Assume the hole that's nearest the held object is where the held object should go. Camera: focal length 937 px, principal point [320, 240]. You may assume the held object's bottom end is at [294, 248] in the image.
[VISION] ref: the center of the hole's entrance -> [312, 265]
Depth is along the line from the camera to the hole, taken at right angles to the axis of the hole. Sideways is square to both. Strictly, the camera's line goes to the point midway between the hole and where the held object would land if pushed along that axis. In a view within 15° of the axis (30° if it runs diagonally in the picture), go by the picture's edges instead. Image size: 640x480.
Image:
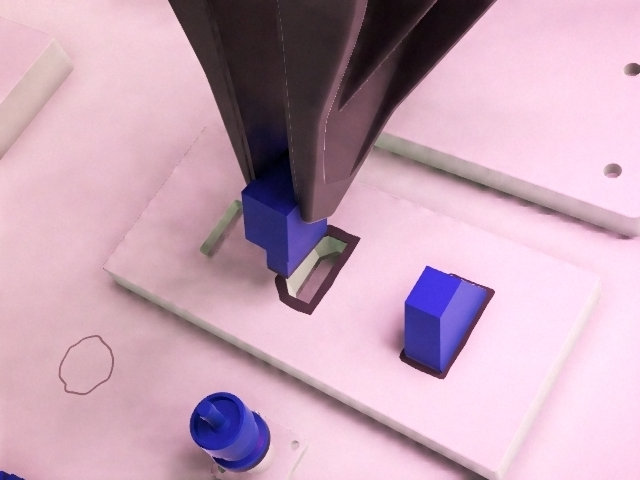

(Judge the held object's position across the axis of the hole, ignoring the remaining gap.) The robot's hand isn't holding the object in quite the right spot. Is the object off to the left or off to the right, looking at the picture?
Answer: It's off to the left.

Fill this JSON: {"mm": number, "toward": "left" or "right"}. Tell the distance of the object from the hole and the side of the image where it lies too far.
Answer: {"mm": 2, "toward": "left"}

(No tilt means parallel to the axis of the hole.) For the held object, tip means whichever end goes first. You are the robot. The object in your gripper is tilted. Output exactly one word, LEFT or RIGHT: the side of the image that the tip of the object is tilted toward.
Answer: LEFT

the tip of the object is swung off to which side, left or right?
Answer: left

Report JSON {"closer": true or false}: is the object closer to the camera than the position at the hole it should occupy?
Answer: {"closer": false}

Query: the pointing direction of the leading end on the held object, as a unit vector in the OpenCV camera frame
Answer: [-0.01, 0.62, 0.79]

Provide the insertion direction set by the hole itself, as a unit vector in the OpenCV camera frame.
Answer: [0.28, 0.49, 0.82]

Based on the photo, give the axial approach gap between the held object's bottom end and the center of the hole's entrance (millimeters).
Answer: 8 mm

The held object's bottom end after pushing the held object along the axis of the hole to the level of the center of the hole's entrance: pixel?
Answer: [304, 264]

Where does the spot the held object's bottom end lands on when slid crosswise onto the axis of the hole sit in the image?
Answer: [303, 250]
